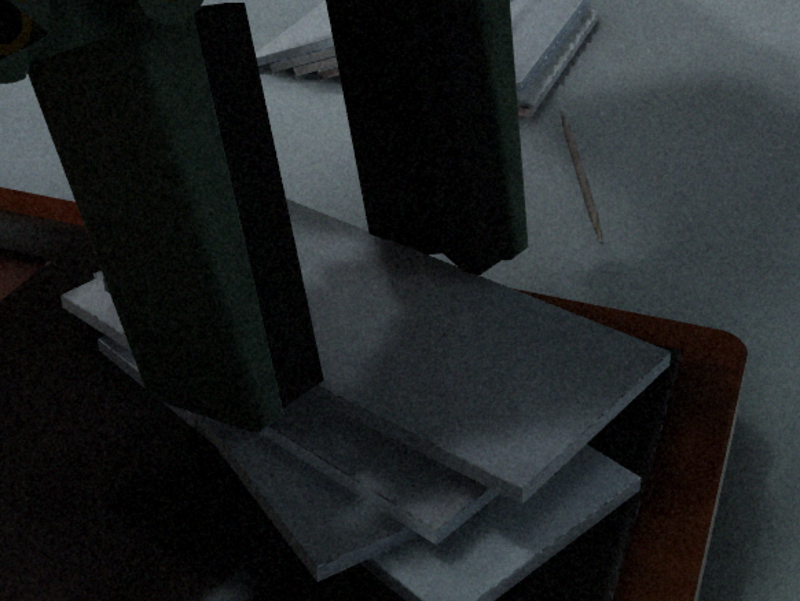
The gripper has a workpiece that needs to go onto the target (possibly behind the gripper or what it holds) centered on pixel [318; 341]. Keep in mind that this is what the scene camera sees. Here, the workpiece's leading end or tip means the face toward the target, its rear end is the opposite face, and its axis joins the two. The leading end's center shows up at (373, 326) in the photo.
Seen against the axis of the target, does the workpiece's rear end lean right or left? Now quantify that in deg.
1 degree left
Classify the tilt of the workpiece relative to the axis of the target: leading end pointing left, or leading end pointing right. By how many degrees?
1 degree right
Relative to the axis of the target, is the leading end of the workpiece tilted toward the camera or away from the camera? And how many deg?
1 degree toward
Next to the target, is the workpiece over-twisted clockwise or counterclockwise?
counterclockwise
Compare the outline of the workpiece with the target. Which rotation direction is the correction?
Clockwise
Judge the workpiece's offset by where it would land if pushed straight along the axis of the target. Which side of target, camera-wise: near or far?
Near.
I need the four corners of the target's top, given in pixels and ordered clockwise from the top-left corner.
(56, 294), (237, 209), (609, 392), (437, 534)
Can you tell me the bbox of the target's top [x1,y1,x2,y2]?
[56, 209, 609, 534]
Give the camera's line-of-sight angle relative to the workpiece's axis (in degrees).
57
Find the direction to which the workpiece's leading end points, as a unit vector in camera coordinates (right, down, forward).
[0.00, 0.88, 0.47]
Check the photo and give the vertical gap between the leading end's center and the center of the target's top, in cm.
0.3
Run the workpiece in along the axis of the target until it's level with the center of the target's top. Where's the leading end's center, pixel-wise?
(374, 343)
